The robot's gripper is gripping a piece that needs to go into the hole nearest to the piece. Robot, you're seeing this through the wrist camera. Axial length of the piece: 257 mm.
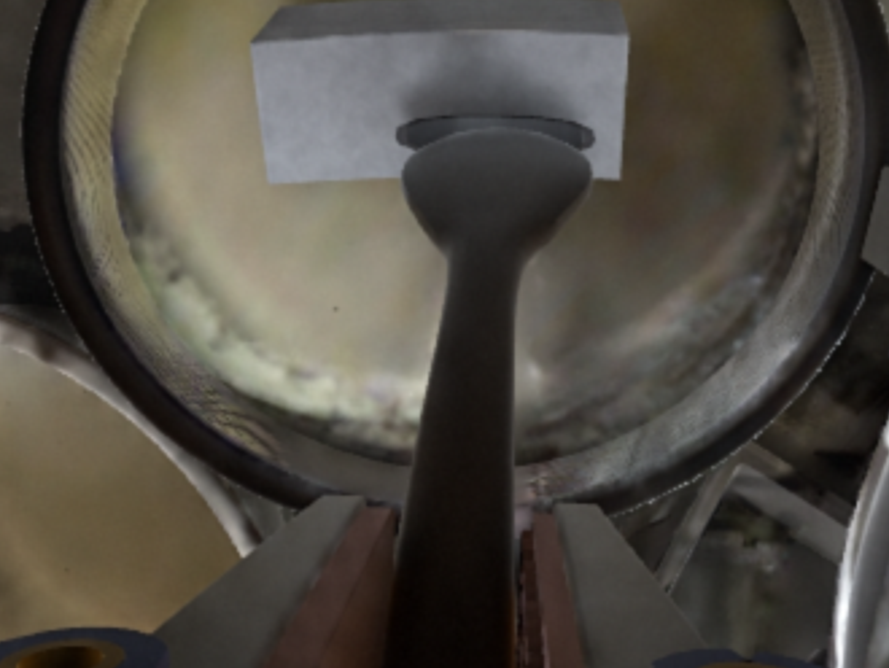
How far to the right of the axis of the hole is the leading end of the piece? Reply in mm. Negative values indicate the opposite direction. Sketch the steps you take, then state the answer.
Leading end at (502, 136), hole at (495, 135)
Gap along the axis ≈ 0.2 mm
Pushed straight in, it lands at (502, 135)
Its miss has a component of 7.1 px to the right
Scale that way ≈ 4.51 px/mm
Offset = 7.1 / 4.51 = 1.6 mm
Final answer: +1.6

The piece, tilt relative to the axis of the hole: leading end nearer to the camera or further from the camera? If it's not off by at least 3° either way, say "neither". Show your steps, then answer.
If it were straight, the piece would be seen about 21° from end-on
It's seen about 16° from end-on
Its tail end leans 21 - 16 = 5° nearer to the camera, so its leading end points further from the camera
Final answer: Further
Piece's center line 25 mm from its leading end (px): (498, 168)
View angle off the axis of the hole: 21°
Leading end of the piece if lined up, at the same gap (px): (494, 135)
